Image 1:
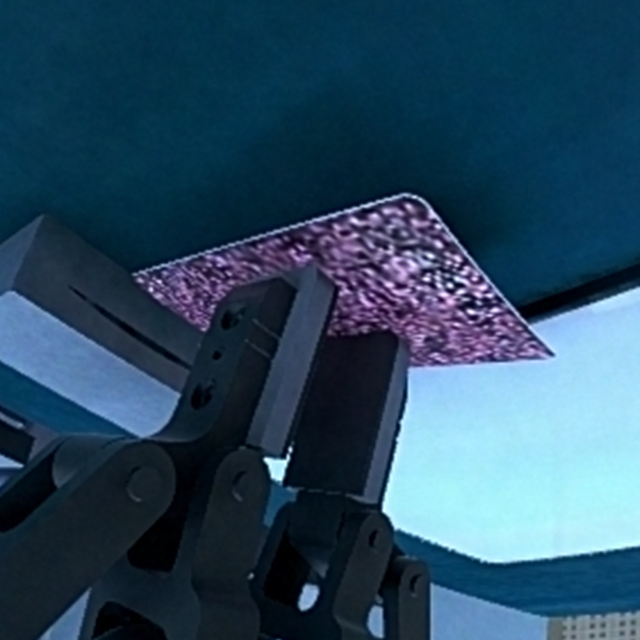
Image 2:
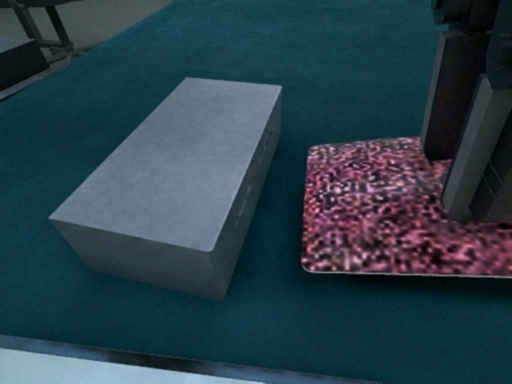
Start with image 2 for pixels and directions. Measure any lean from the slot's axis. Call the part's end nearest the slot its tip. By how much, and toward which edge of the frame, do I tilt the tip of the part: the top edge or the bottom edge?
12° toward the top edge
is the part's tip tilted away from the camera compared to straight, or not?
yes
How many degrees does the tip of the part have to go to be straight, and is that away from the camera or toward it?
4°, toward the camera
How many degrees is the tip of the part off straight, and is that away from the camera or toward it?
4°, away from the camera
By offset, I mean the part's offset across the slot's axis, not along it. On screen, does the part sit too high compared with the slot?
No
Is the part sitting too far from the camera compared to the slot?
No
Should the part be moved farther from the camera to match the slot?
Yes
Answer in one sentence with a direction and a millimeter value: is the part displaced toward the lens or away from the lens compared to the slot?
It is displaced 3 mm toward the lens.
